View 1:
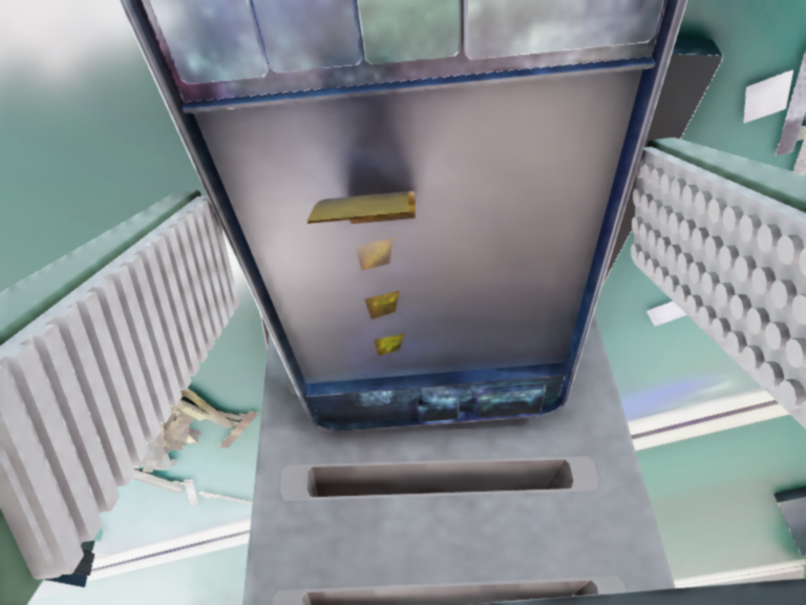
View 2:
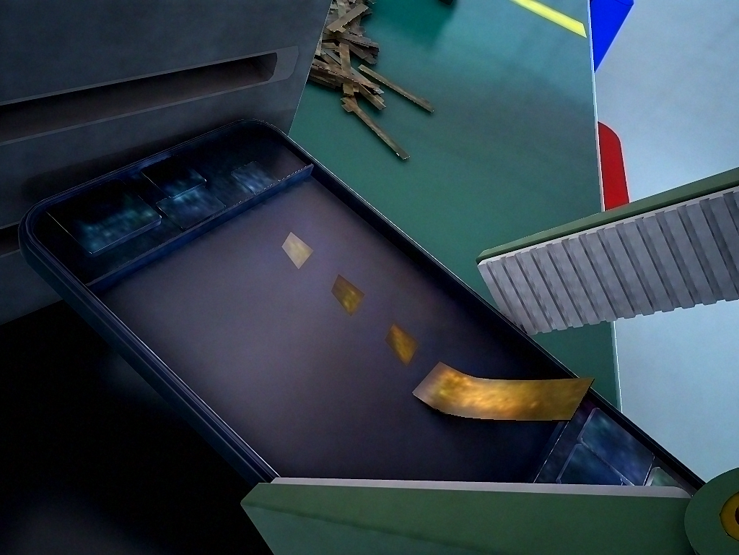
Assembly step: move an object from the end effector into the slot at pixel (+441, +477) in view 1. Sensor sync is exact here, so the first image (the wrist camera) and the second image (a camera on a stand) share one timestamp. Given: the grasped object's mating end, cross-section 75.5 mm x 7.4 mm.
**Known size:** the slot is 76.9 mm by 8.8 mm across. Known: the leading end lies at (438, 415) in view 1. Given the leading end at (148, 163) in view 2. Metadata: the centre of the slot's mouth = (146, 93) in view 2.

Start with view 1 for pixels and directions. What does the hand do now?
Swing the object's back end 7° right and 2° away from the camera, pivoting on its leading end. Move the object 5.0 mm right and 17.3 mm toward the camera. Then push it straight in.
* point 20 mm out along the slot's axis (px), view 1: (448, 449)
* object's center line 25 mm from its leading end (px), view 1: (435, 373)
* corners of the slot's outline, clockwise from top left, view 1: (308, 467), (568, 459), (575, 488), (306, 497)
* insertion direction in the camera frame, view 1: [-0.04, 0.60, 0.80]
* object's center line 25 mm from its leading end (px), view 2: (219, 227)
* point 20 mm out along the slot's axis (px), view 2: (199, 149)
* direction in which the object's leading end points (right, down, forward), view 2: [-0.75, -0.64, 0.19]
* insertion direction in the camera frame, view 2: [-0.67, -0.69, 0.27]
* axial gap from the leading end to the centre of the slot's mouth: 3.7 mm
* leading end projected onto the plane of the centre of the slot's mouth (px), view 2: (139, 153)
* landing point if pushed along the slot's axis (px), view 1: (436, 420)
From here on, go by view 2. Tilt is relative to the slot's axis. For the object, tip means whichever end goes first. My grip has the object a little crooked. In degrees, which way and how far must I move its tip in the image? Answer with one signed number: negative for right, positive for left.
-6°
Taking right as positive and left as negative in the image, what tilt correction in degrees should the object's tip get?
6°
